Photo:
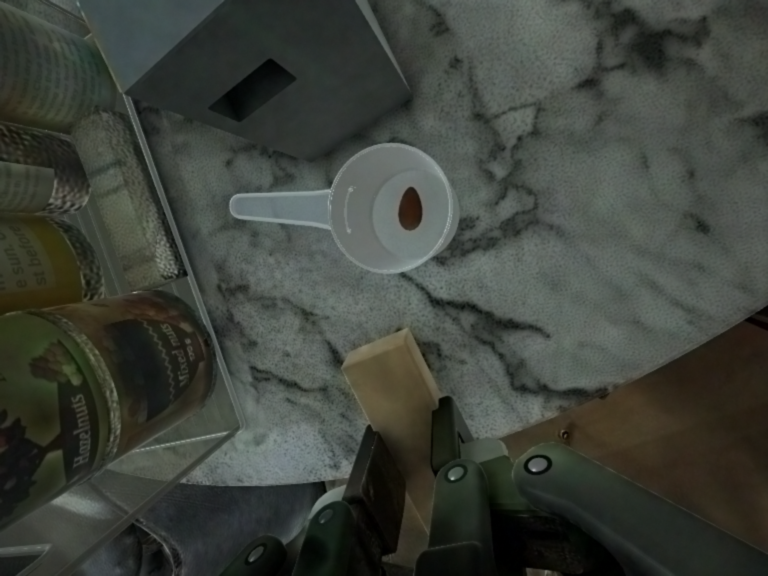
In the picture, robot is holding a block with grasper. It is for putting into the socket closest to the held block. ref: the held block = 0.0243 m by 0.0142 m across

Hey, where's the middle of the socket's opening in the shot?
(253, 93)
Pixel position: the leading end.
(375, 346)
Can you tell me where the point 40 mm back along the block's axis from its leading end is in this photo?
(423, 442)
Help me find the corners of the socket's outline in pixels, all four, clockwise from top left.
(206, 108), (270, 57), (297, 78), (239, 122)
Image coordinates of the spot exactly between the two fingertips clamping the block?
(420, 432)
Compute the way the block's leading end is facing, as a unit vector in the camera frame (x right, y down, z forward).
[-0.43, -0.89, -0.14]
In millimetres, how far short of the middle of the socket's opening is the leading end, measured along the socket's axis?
89.9 mm
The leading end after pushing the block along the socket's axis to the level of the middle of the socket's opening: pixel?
(261, 110)
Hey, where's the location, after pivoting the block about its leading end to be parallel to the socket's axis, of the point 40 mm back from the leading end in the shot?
(425, 450)
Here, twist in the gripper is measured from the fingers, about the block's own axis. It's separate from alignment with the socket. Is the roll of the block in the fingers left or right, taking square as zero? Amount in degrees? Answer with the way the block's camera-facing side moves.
0°
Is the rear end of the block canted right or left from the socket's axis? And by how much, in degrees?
right, 1°
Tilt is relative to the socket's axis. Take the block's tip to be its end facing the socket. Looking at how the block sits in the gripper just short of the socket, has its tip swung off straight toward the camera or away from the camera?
Its tip has swung 7° toward the camera.
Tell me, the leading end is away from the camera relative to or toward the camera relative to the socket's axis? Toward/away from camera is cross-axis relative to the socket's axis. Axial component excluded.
away
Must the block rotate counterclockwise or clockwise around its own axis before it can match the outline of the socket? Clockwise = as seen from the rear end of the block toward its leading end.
counterclockwise
